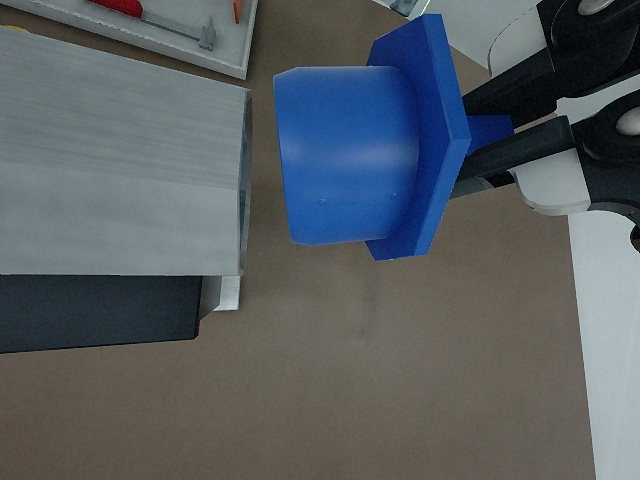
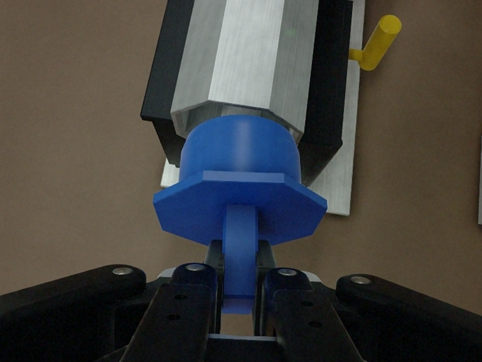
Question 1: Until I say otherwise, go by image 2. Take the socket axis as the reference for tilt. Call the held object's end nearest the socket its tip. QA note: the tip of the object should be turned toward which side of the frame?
Right
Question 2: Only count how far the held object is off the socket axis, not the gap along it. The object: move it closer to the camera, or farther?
Farther
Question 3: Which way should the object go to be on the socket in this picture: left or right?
left
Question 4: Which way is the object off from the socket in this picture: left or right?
right
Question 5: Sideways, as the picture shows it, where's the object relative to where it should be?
Too far right
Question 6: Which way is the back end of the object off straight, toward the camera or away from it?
Toward the camera, by 12°.
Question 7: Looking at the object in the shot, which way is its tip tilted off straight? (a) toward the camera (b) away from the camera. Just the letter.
b
